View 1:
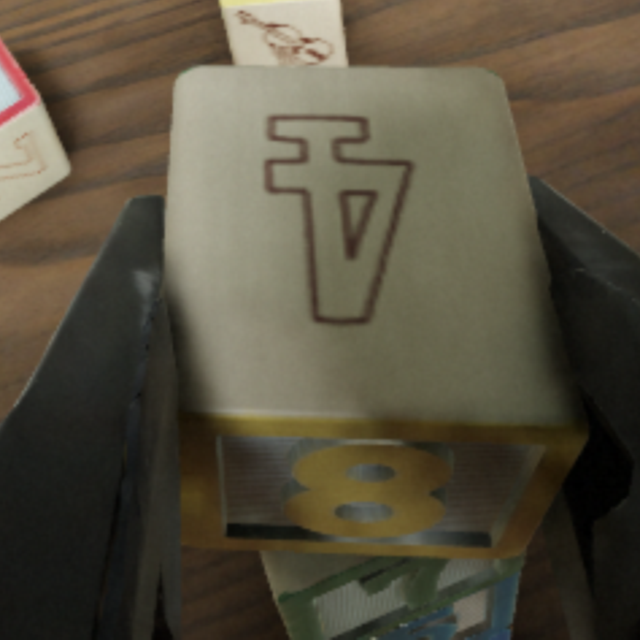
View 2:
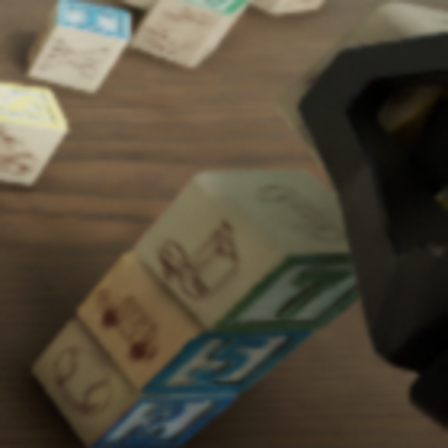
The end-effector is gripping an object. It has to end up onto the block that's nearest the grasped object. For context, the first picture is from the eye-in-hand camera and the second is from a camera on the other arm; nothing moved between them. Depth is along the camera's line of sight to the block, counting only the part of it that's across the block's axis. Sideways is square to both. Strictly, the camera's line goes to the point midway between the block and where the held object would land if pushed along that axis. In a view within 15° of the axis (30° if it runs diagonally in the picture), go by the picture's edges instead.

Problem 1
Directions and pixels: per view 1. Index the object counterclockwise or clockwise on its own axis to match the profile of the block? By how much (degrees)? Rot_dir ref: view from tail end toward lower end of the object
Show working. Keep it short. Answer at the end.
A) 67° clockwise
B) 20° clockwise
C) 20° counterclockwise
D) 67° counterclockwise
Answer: Across its lower end, its midline runs from [185, 372] to [484, 380]
Matched to the block, that would run from [191, 426] to [467, 328]
So it's rolled about 20° clockwise
So: C
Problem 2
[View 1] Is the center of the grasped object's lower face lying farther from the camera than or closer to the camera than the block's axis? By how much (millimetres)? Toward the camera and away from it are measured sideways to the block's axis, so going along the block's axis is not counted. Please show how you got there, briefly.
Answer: View 1: lower end at [333, 376], block at [348, 397]
View 2: lower end at [370, 161], block at [299, 208]
Let g be the gap along the axis, d the offset away from view 1's camera, and s the offset to the right in view 1
s ≈ -1.2 mm
In view 1 it looks 2.0 mm out along the axis: 0.36 g + 0.93 d + 0.01 s = 2.0
In view 2 it looks 15.0 mm out along the axis: 0.88 g + 0.35 d + 0.34 s = 15.0
Solving: g = 19.7 mm, d = -5.5 mm
So: closer, 5.5 mm
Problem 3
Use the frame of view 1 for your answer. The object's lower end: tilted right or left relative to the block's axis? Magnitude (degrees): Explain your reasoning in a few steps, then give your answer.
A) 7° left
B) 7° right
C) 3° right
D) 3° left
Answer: Lower end at [333, 376]
30 mm back along its center line: [352, 216]
If it were straight, that would be at [304, 217]
The difference has a component of 47.0 px right
At about 12.62 px/mm, that's 47.0 / 12.62 = 3.7 mm
Its tail end leans asin(3.7 / 30) = 7° that way, so its lower end points left
So: A
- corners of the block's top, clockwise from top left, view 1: [192, 321], [402, 237], [535, 489], [279, 601]
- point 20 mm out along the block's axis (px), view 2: [362, 146]
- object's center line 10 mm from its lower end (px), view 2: [412, 127]
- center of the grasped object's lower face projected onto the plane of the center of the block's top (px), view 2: [307, 222]
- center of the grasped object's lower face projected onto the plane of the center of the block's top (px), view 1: [347, 450]
